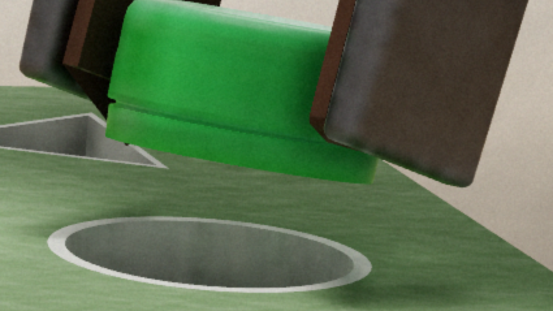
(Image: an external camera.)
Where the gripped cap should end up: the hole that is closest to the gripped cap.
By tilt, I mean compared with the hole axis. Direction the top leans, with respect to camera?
Away from the camera.
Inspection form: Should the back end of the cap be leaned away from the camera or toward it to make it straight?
The back end should be leaned 9° toward the camera.
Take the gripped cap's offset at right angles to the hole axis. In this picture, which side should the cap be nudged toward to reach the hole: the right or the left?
It should be nudged toward the left.
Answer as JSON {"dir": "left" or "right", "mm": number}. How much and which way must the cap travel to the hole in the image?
{"dir": "left", "mm": 2}
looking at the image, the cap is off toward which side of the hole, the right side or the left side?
the right side
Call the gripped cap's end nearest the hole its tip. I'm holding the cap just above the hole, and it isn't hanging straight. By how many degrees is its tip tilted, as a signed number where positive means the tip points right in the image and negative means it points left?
-5°
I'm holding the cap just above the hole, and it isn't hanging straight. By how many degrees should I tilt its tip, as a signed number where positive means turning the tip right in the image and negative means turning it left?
5°
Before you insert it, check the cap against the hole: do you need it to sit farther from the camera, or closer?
Closer
